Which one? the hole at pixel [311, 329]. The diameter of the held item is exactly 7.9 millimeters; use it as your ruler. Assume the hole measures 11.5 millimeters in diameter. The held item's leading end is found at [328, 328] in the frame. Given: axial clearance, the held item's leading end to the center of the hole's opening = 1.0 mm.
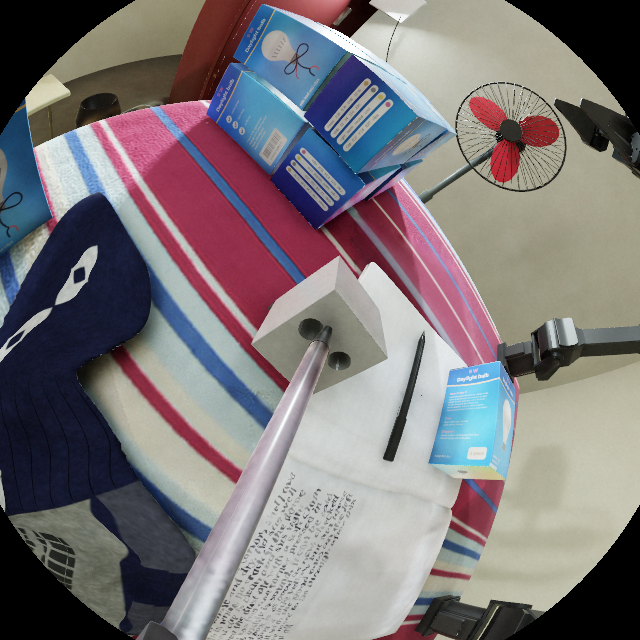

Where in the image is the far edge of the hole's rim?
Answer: [309, 340]
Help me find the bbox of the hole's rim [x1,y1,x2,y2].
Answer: [297, 318, 324, 340]
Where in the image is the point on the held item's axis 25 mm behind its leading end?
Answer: [313, 361]
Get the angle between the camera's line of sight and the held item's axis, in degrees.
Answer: 30
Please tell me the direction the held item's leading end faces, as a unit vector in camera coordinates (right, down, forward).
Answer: [0.23, -0.42, 0.88]
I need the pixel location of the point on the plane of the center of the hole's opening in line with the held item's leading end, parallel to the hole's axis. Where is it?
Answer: [328, 327]
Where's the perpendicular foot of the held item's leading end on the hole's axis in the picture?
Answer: [310, 331]
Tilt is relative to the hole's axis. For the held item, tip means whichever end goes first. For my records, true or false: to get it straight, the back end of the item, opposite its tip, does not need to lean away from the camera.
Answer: False
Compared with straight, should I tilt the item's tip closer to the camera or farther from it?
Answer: Closer to the camera.
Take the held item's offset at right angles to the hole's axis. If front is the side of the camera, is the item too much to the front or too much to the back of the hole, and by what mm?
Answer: Too much to the front, 3 mm.
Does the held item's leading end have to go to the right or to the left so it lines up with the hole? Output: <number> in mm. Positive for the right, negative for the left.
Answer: -7
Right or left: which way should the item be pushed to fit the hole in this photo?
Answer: It should be pushed to the left.
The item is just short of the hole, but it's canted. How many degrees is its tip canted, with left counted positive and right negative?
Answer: -8°
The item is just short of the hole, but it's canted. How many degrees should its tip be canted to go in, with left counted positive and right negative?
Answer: +8°
